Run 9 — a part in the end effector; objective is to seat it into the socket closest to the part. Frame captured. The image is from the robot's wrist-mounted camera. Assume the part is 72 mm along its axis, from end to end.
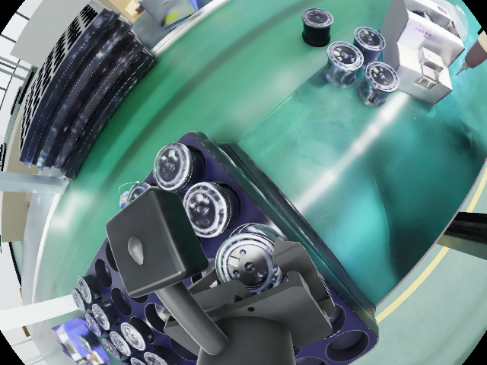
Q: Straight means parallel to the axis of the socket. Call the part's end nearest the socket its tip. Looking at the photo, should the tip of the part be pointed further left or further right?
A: It should be pointed further right.
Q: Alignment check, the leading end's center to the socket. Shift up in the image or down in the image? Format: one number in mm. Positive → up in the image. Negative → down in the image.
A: -2
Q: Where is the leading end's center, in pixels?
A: (259, 249)
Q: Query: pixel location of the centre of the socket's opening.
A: (252, 249)
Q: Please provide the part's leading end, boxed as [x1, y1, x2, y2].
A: [233, 224, 285, 274]
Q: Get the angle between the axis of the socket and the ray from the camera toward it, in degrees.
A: 19.1
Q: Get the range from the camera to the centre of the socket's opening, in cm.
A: 27.5 cm
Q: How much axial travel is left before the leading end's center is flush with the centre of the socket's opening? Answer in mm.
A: Hard to tell at this size: probably 0 to 21 mm. A closer look would help.
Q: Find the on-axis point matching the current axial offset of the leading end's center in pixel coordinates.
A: (251, 251)
